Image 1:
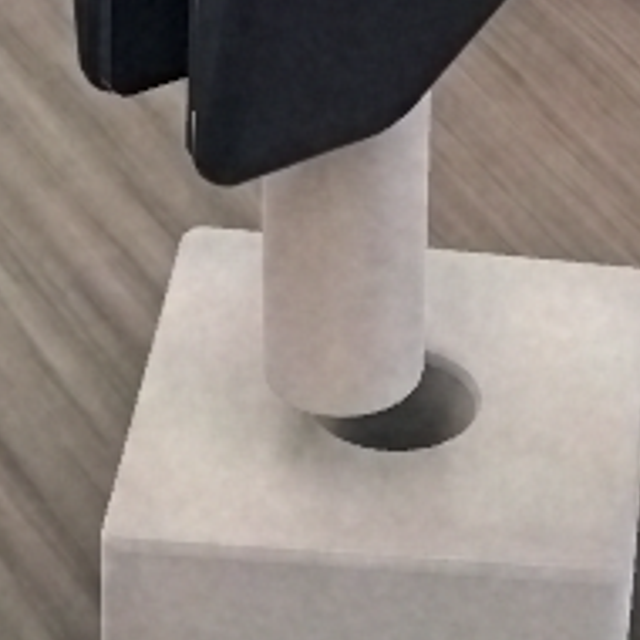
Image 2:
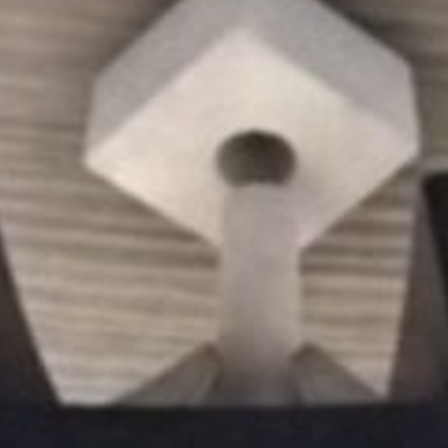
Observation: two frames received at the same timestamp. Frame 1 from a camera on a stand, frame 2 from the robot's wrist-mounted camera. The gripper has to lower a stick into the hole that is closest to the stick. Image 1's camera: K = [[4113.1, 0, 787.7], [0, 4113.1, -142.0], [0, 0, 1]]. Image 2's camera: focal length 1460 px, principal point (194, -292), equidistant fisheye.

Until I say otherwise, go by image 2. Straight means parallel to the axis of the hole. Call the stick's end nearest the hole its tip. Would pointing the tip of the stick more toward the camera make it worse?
Yes

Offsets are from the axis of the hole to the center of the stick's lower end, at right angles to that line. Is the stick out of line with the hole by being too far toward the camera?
No

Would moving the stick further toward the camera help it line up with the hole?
Yes

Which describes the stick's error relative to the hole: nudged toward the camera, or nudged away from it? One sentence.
It's nudged away from the camera.
